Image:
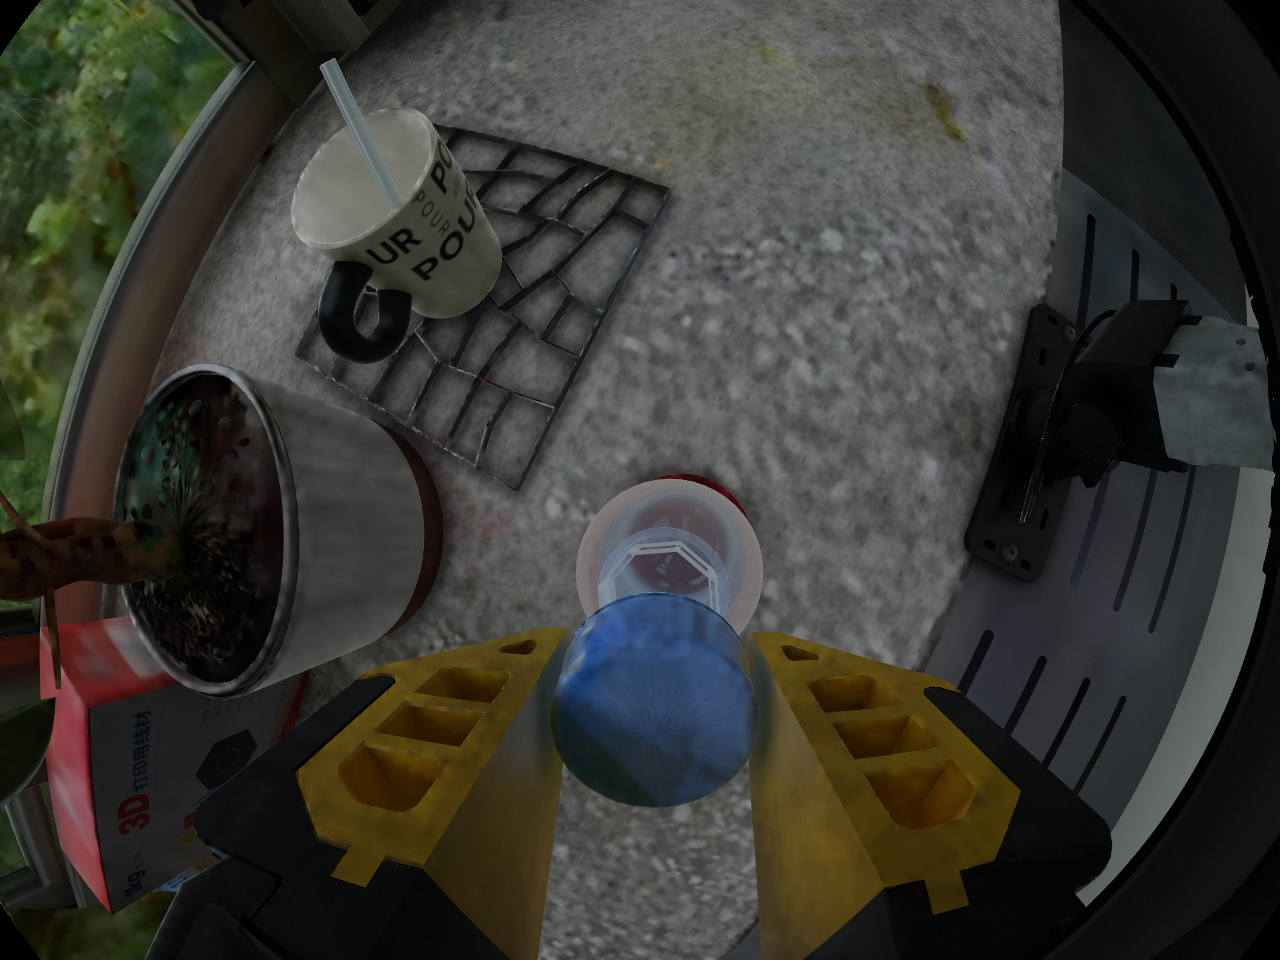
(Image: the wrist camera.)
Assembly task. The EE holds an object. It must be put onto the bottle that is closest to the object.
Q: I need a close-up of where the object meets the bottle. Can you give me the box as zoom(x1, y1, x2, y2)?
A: zoom(430, 500, 810, 880)
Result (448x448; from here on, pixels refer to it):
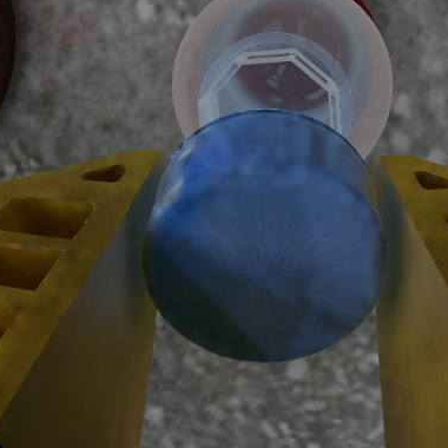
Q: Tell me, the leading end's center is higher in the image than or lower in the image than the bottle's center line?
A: lower
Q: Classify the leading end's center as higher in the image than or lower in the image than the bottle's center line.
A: lower
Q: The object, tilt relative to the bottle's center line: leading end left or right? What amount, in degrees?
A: 3 degrees left
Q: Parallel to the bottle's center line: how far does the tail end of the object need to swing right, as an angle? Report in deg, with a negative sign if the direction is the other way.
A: -3
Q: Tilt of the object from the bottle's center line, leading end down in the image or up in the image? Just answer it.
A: up
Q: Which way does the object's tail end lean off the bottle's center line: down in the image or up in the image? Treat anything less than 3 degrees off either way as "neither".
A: down
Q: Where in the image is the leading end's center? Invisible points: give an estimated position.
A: (266, 207)
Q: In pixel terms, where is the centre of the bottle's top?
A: (269, 126)
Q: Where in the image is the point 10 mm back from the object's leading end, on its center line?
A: (265, 240)
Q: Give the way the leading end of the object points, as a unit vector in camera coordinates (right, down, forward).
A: [0.04, -0.10, 0.99]
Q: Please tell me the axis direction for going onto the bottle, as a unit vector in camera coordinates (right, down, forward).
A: [0.09, 0.07, 0.99]
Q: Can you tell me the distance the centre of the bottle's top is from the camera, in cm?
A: 11.0 cm
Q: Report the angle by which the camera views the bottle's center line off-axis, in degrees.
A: 10
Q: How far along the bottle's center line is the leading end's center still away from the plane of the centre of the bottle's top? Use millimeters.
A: Can't tell exactly from nearly end-on: probably 15 to 27 mm. A side view would help.
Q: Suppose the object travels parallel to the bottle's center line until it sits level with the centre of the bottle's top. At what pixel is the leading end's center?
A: (272, 177)
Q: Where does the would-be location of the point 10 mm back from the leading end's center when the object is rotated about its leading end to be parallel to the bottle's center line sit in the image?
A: (261, 229)
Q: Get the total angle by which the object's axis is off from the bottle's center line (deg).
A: 10
